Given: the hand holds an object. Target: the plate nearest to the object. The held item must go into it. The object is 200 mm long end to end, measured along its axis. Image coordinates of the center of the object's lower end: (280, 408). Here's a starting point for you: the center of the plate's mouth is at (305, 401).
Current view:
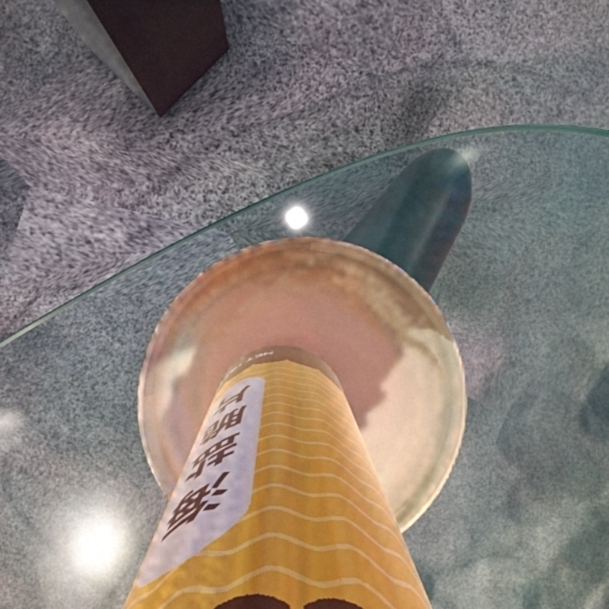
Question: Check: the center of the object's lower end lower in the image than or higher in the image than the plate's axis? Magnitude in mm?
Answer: 4 mm higher
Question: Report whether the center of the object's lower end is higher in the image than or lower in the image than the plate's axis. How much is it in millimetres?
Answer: 4 mm higher
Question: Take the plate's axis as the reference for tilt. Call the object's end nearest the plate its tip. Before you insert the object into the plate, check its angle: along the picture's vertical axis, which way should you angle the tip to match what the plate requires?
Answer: Down
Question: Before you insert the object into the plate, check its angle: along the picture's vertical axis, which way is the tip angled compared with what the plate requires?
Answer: Up
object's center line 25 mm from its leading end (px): (280, 426)
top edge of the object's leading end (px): (280, 344)
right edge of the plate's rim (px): (462, 400)
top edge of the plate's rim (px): (305, 241)
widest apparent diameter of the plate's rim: 322 px
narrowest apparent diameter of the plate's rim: 317 px
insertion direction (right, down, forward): [-0.05, 0.01, 1.00]
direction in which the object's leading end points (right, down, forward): [-0.05, -0.13, 0.99]
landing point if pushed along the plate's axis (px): (280, 395)
